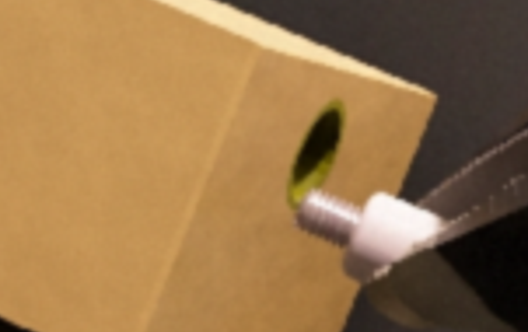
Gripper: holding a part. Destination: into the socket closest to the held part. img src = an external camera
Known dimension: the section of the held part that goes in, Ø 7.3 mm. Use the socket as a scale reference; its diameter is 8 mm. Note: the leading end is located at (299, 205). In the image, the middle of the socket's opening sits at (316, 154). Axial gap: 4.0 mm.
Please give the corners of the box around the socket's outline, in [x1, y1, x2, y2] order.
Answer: [291, 108, 341, 201]

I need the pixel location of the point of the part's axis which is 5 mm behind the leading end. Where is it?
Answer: (357, 231)

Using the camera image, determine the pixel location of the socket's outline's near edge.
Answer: (301, 148)

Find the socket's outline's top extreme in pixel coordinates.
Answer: (336, 108)

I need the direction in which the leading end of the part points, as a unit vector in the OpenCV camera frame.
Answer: [-0.91, -0.40, 0.14]

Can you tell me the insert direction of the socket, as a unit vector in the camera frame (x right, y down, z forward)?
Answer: [-0.86, -0.36, 0.35]

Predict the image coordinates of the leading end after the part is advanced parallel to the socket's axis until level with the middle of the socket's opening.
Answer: (256, 186)

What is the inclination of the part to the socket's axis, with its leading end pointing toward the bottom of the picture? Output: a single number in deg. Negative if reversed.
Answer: -1

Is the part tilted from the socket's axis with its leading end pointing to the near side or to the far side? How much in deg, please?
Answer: Near side, 13°

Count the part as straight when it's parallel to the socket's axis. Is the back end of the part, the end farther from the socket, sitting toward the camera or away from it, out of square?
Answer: Away from it

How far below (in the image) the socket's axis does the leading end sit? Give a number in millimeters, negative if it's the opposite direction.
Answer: 4.2

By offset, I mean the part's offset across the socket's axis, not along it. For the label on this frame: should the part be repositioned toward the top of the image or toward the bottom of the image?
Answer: Top

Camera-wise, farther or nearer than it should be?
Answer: Nearer

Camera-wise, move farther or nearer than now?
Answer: Farther
